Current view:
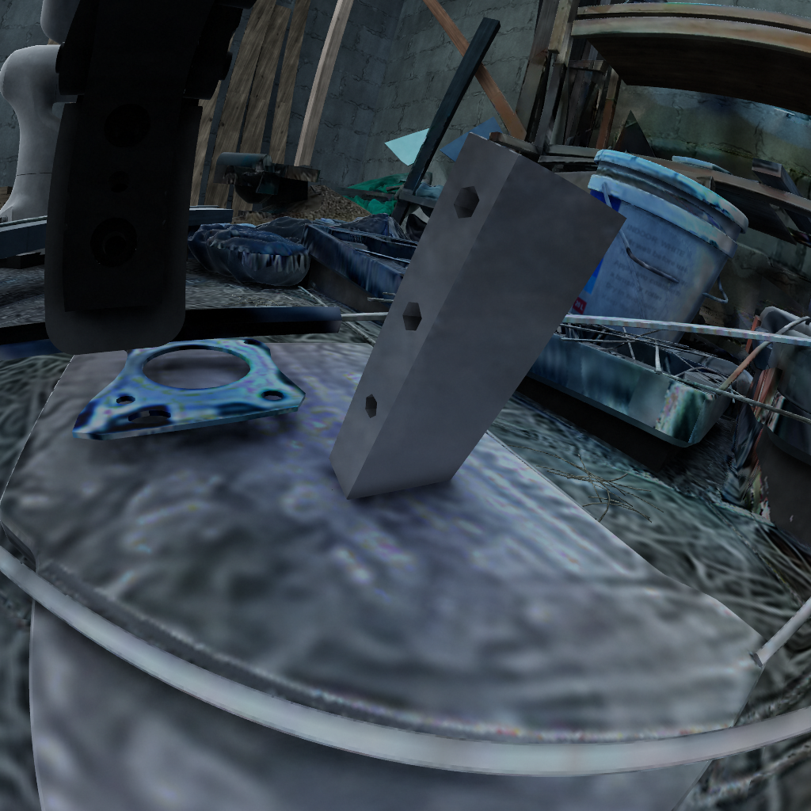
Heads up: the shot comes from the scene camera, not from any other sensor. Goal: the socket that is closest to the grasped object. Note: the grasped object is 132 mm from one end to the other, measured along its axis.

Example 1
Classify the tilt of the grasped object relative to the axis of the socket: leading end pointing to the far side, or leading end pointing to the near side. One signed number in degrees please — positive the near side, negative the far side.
-3.3

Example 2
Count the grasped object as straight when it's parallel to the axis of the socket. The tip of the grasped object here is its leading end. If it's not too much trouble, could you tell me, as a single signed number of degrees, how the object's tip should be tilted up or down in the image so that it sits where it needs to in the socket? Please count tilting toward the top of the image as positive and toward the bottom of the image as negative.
-3.0°

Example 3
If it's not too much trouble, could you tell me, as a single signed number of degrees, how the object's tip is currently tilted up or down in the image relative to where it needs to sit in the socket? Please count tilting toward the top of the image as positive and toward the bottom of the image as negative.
+3.0°

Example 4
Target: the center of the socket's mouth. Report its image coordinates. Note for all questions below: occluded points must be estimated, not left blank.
(411, 316)

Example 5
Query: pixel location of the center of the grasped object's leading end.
(335, 319)

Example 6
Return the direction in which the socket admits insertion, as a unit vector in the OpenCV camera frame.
[0.83, -0.05, 0.56]

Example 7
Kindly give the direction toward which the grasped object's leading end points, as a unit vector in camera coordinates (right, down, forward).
[0.79, -0.12, 0.60]

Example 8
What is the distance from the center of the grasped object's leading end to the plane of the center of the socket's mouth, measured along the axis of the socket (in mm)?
18.0 mm

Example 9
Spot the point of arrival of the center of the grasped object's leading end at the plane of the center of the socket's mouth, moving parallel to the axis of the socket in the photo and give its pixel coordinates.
(409, 323)

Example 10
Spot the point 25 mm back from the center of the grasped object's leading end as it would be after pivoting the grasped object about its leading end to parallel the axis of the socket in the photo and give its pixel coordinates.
(209, 315)
